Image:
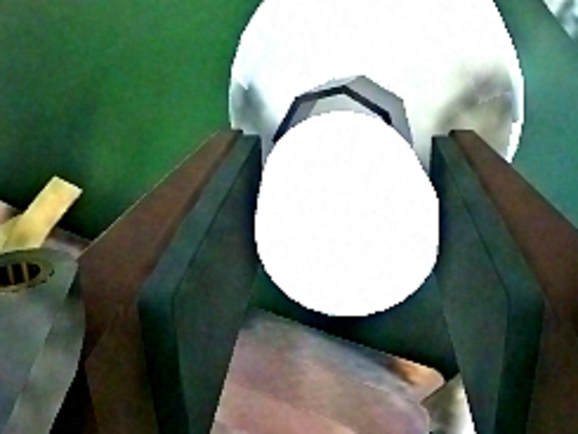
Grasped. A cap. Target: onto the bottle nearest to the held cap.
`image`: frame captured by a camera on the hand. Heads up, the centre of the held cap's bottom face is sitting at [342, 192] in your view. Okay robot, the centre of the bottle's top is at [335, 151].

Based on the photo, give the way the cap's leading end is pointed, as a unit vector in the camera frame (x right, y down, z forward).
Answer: [-0.02, -0.39, 0.92]
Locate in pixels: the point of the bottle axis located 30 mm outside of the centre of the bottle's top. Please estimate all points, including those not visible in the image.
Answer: [279, 202]
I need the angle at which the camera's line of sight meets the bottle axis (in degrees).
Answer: 19.7°
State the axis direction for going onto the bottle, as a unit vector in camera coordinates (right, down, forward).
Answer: [0.22, -0.37, 0.90]
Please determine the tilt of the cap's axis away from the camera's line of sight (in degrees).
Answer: 17.5°
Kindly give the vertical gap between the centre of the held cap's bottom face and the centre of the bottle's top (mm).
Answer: 4.6 mm
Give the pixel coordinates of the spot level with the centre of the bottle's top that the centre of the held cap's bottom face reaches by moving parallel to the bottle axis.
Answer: [348, 185]
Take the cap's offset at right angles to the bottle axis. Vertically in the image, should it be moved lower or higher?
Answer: Higher
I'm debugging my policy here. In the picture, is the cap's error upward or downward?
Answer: Downward
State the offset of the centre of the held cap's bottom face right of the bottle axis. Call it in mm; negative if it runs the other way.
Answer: 2.5
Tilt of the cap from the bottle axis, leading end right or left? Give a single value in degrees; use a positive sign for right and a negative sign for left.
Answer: -13.7
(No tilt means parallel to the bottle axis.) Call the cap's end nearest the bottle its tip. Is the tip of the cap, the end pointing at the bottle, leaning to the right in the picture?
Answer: No
